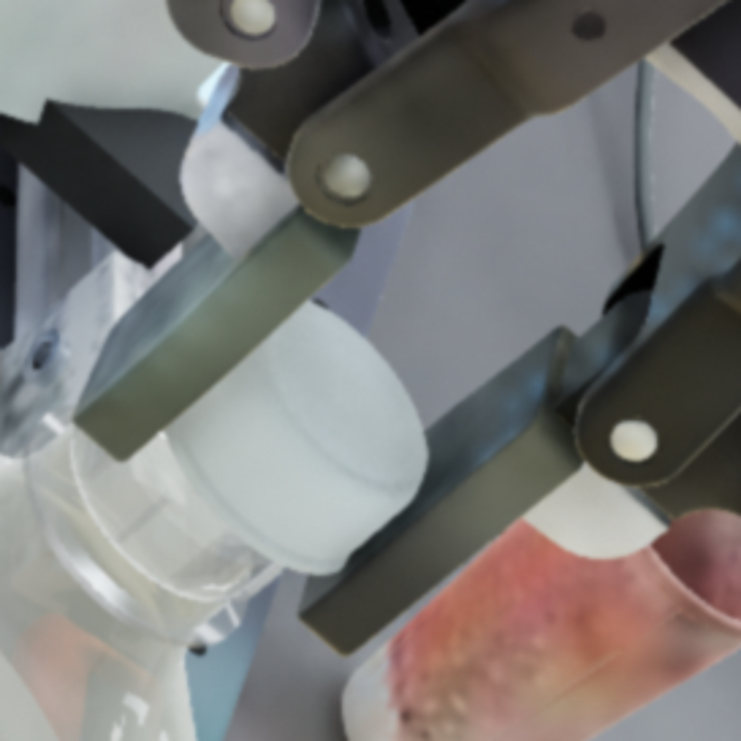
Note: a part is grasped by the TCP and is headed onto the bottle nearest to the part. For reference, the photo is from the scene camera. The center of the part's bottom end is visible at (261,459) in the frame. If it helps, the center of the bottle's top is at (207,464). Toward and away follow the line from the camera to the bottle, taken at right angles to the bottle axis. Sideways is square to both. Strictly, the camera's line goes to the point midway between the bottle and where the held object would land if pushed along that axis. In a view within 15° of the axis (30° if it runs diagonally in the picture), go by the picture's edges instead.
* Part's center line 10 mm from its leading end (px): (325,406)
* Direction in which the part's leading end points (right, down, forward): [-0.65, 0.52, 0.55]
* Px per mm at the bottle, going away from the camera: 4.9
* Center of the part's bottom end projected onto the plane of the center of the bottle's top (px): (223,492)
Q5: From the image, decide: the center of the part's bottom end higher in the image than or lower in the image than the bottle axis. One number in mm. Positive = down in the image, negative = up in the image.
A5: 3
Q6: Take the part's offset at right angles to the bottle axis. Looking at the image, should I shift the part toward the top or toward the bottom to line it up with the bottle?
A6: Shift it toward the top of the image.
